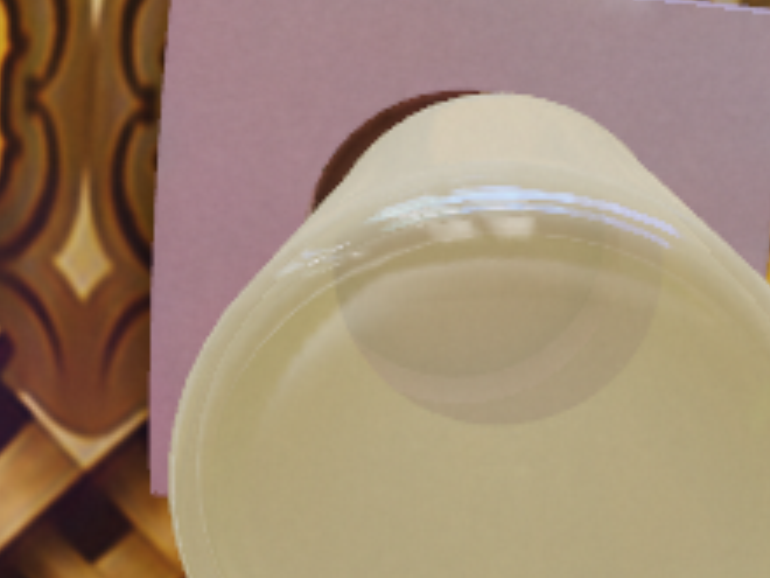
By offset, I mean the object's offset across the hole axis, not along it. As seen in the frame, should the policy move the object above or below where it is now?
Below

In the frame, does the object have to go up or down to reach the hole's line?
It has to go down in the frame.

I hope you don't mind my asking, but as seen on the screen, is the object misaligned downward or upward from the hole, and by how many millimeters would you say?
Upward, 1.4 mm

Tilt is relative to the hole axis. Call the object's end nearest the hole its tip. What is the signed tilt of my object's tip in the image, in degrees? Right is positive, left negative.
5°

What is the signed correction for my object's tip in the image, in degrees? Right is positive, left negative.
-5°

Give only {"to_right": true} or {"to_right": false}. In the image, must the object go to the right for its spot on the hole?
{"to_right": false}

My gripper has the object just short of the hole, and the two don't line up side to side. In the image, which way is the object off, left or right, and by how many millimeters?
Right, 6.5 mm

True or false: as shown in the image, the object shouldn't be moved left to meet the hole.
False
